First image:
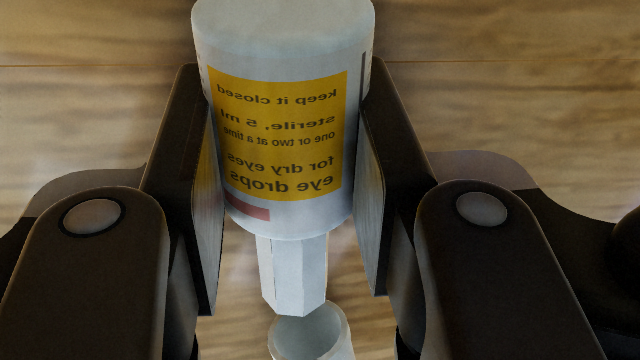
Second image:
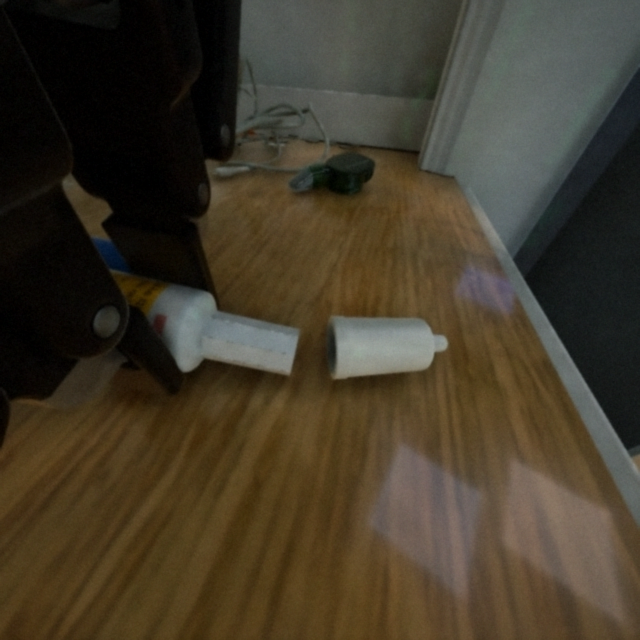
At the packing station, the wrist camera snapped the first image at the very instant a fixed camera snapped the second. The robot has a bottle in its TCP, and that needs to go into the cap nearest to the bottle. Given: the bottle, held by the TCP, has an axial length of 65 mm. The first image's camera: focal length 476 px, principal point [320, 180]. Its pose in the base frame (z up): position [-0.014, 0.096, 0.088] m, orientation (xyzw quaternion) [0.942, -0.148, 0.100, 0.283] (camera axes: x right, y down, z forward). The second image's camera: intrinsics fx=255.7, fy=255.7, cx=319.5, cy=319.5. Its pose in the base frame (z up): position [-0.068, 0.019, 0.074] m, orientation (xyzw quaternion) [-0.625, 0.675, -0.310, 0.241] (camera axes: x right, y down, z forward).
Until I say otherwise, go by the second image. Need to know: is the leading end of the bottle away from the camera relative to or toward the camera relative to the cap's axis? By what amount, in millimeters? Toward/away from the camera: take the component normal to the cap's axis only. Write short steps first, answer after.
The second image: leading end at [294, 352], cap at [331, 347]
The first image: leading end at [295, 288], cap at [306, 330]
Let g be the gap along the axis, d the offset away from the second image's camera, and s the offset downward in the second image
s ≈ 1.1 mm
In the second image it looks 11.6 mm out along the axis: 0.99 g + 0.16 d = 11.6
In the first image it looks 0.9 mm across the axis (right is positive): 0.66 d - 0.75 s = 0.9
Solving: g = 11.3 mm, d = 2.6 mm
Final answer: Away, 2.6 mm
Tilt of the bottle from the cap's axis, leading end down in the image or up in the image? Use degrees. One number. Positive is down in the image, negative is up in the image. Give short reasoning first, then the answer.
Leading end at [294, 352]
30 mm back along its center line: [199, 331]
If it were straight, that would be at [195, 356]
The difference has a component of 24.4 px up in the image
At about 3.28 px/mm, that's 24.4 / 3.28 = 7.4 mm
Its back end leans asin(7.4 / 30) = 14° that way, so its leading end points down in the image
Final answer: 14
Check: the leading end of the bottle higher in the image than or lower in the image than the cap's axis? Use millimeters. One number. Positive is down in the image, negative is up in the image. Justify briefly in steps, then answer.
Leading end at [294, 352], cap at [331, 347]
Gap along the axis ≈ 11.3 mm
Pushed straight in, it lands at [329, 351]
Its miss has a component of 3.6 px down in the image
Scale that way ≈ 3.16 px/mm
Offset = 3.6 / 3.16 = 1.1 mm
Final answer: 1.1
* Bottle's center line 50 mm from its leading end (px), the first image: [287, 95]
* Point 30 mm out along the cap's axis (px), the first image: [271, 237]
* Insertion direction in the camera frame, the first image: [0.22, 0.79, 0.57]
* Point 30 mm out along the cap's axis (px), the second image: [232, 351]
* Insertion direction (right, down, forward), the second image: [0.99, -0.02, 0.12]
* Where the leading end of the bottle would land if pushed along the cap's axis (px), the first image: [307, 320]
